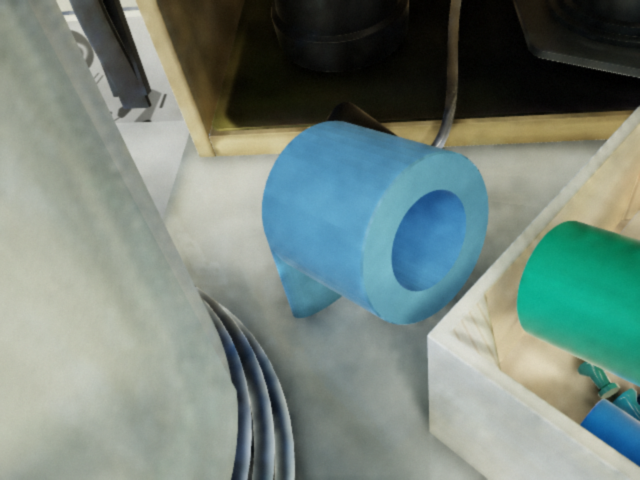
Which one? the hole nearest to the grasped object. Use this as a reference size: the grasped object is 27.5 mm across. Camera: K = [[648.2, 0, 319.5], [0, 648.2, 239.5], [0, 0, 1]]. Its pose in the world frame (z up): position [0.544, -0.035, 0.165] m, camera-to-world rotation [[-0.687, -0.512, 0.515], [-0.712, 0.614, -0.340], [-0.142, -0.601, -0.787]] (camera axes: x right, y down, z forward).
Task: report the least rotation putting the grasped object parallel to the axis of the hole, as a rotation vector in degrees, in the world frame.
[0, -1, 0]
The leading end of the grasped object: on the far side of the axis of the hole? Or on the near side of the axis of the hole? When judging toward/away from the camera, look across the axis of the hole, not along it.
near side
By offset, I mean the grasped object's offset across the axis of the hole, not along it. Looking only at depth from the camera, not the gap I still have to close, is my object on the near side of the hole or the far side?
It's on the near side.
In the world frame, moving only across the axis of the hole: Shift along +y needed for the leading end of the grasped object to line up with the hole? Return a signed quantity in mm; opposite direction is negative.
-1.2
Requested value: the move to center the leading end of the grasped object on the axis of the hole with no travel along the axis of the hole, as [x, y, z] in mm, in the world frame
[-2.1, -1.2, -6.8]
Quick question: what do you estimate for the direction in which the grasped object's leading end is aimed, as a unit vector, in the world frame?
[0.95, 0.01, -0.32]
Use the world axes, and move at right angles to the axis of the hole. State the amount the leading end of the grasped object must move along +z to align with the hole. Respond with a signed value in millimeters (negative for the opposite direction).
-6.8
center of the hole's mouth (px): [430, 241]
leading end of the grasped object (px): [553, 278]
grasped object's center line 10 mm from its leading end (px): [594, 294]
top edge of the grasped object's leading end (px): [577, 221]
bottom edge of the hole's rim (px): [409, 290]
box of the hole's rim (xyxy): [391, 189, 465, 291]
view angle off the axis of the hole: 52.2°
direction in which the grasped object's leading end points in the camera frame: [-0.61, -0.29, 0.73]
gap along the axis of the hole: 40.9 mm
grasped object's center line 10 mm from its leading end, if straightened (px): [594, 295]
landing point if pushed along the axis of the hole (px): [421, 225]
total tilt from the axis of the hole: 1.1°
